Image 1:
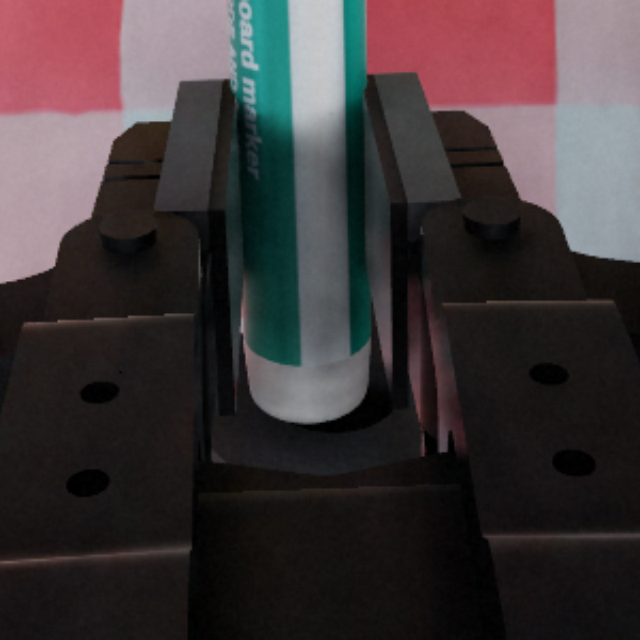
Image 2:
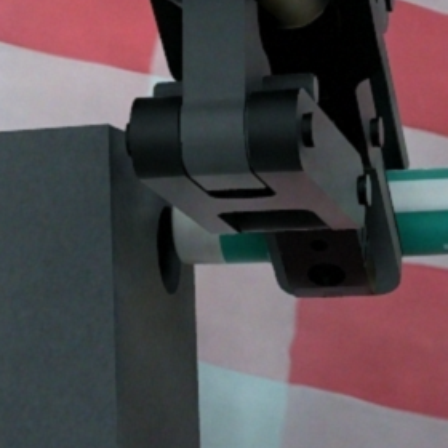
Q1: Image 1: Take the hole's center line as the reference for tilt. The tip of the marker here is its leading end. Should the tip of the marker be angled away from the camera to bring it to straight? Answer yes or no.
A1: yes

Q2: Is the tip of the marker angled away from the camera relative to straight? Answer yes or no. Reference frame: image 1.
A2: no

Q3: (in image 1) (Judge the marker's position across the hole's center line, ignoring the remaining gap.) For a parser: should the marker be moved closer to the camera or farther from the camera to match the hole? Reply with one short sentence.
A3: It should be moved farther from the camera.

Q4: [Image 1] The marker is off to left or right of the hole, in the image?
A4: Left
